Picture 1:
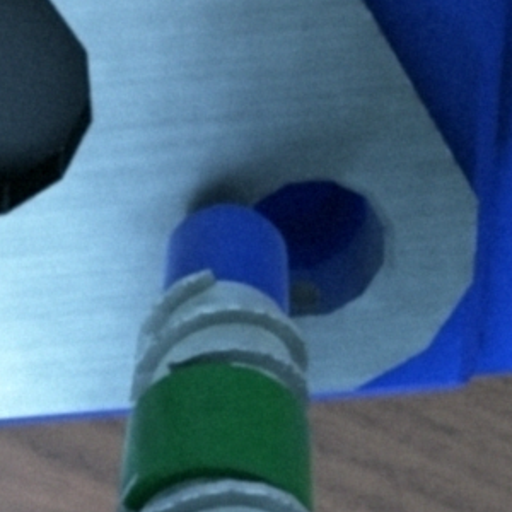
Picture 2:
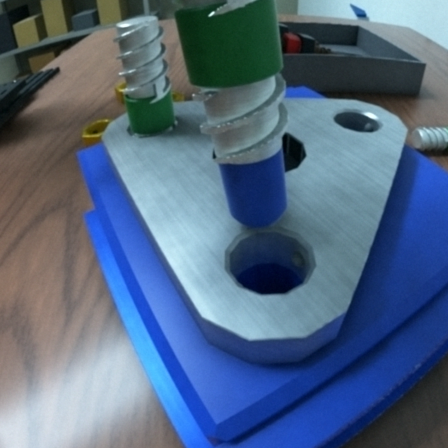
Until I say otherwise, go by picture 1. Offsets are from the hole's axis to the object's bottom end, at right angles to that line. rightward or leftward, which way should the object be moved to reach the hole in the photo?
rightward
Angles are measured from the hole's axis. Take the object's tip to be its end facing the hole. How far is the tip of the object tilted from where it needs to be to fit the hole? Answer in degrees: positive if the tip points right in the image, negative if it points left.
+8°
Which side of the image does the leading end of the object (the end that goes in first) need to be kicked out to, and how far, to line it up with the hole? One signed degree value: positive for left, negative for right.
8°
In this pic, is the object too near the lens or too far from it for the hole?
Too near
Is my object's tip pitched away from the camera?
No.
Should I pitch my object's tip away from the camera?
Yes.
